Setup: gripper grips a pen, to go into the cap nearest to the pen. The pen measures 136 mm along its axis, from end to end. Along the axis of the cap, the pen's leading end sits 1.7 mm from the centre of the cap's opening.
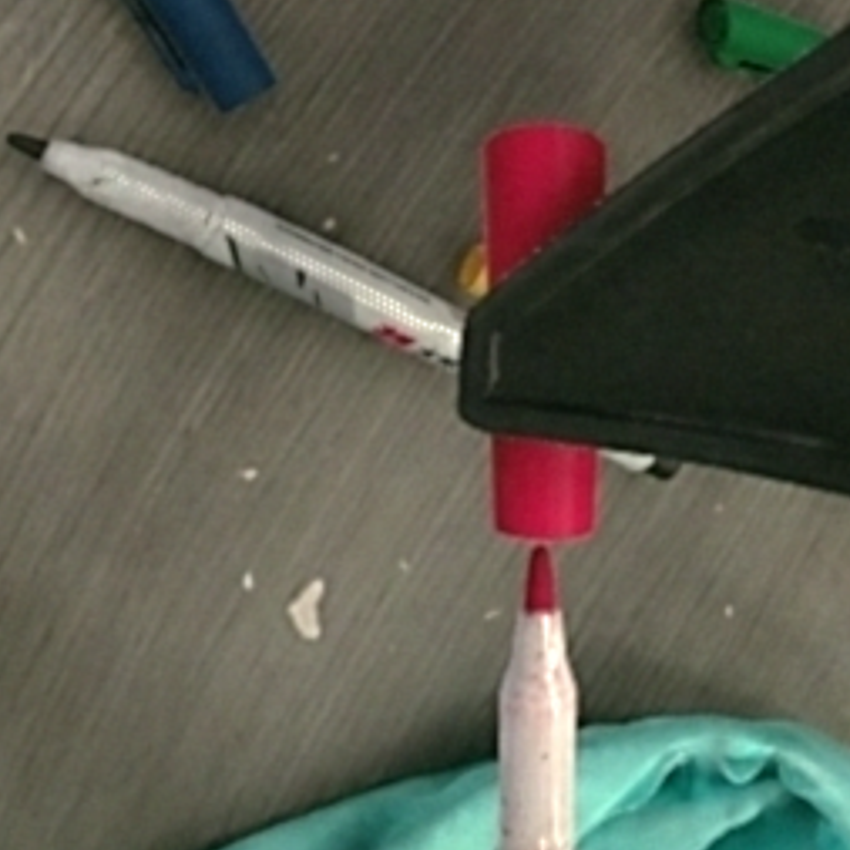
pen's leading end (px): [540, 544]
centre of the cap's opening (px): [543, 529]
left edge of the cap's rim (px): [500, 528]
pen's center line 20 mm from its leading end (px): [537, 722]
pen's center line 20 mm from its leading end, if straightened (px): [538, 718]
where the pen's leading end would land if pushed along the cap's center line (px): [540, 528]
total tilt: 4°
